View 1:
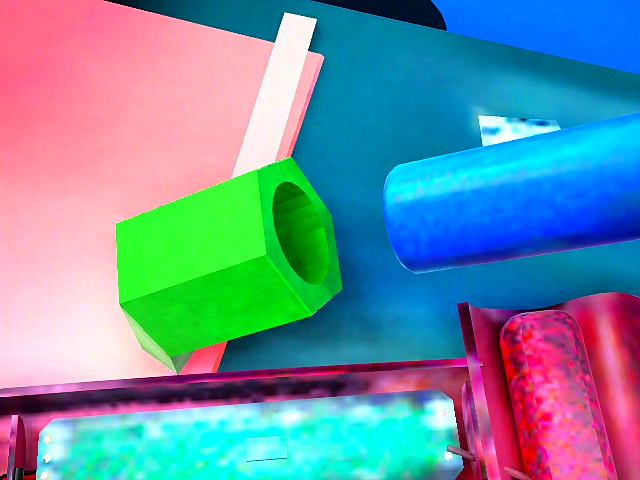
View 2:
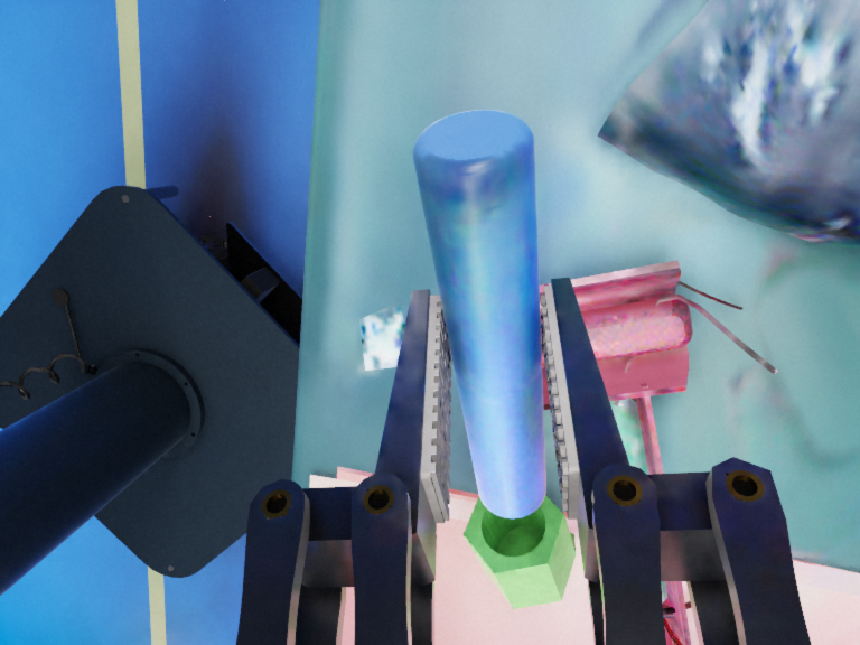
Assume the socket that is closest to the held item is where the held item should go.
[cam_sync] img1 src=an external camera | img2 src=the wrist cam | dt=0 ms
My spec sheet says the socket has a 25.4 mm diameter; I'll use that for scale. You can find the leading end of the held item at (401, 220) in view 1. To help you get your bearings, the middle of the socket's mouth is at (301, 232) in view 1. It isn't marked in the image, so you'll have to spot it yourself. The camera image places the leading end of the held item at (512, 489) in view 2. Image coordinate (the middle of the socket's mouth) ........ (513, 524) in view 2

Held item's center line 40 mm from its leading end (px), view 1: (582, 187)
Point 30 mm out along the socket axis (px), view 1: (417, 193)
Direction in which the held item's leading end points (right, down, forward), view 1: [-0.88, 0.16, 0.44]
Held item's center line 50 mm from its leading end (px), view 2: (502, 408)
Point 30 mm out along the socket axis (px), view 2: (498, 489)
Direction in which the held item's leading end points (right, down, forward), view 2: [0.15, 0.70, 0.70]
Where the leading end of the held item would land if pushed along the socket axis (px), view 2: (523, 518)
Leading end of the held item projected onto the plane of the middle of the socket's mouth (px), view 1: (307, 251)
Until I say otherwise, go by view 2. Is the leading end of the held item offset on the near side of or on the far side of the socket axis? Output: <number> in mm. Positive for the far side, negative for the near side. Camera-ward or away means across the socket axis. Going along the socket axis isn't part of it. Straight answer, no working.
0.7
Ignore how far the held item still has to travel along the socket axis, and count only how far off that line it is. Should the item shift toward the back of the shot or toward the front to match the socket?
Toward the front
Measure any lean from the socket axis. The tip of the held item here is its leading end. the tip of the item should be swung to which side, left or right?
right
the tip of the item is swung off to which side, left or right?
left
